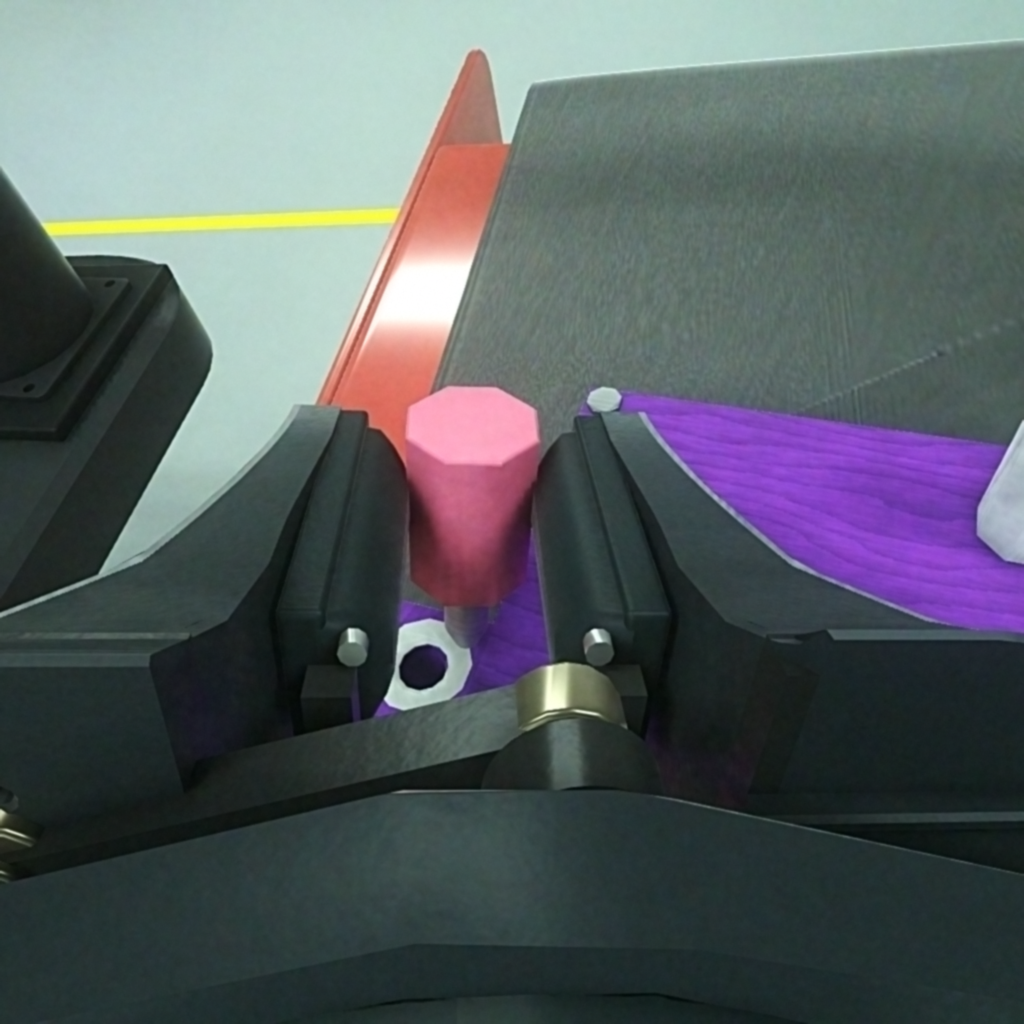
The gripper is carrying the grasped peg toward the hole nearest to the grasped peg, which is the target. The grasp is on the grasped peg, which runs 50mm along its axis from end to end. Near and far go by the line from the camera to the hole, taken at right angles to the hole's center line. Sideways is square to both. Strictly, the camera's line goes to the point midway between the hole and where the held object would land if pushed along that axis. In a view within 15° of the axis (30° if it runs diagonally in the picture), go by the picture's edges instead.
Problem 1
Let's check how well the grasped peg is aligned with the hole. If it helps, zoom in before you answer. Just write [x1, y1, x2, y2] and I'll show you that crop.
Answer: [380, 550, 610, 780]
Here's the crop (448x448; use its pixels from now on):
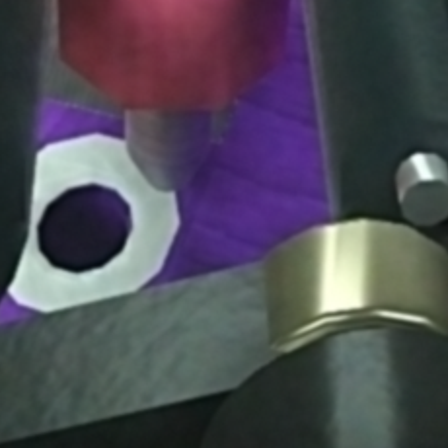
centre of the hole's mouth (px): (81, 222)
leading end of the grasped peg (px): (167, 176)
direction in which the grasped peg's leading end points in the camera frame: [-0.06, 0.74, 0.67]
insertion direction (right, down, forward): [0.15, 0.59, 0.79]
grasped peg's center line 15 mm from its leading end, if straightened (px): (132, 97)
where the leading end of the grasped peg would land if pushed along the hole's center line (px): (176, 197)

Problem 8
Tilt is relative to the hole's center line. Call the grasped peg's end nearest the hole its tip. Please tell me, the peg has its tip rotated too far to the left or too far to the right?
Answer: Too far to the left.

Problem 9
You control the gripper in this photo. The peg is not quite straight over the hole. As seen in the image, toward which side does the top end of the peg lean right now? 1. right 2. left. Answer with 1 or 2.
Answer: 1

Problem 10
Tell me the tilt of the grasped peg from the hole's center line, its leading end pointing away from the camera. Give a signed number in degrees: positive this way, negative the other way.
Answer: -5

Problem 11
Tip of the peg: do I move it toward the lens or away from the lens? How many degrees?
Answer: Away from the lens, 5°
